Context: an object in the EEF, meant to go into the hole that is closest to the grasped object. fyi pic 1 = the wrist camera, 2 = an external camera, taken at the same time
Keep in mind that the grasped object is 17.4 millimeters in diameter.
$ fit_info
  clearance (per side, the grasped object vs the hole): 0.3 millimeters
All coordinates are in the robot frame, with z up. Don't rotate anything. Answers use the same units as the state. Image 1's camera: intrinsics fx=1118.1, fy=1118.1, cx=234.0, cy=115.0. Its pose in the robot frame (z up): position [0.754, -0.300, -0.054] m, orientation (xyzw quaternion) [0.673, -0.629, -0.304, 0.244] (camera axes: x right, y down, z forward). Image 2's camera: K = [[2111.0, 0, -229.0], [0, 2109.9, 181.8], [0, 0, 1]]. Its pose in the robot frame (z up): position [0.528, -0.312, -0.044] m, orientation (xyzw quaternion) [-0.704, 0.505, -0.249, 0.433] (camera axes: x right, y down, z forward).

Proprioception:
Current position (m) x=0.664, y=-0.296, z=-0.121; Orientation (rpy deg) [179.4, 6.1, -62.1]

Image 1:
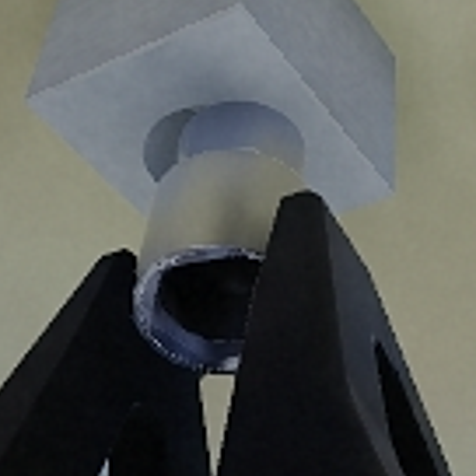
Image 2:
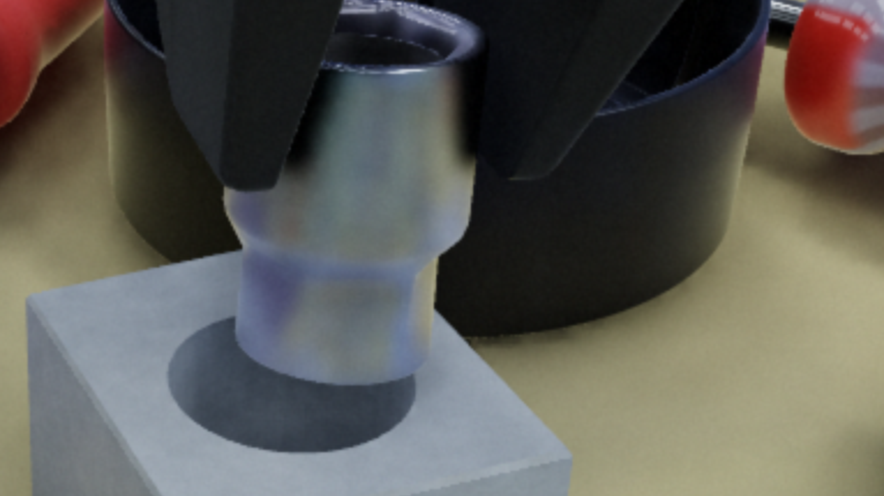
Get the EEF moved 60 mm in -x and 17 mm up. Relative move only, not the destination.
x=-0.060, y=0.000, z=0.017
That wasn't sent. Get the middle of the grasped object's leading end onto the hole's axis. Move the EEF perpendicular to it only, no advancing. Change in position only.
x=-0.003, y=0.002, z=0.000
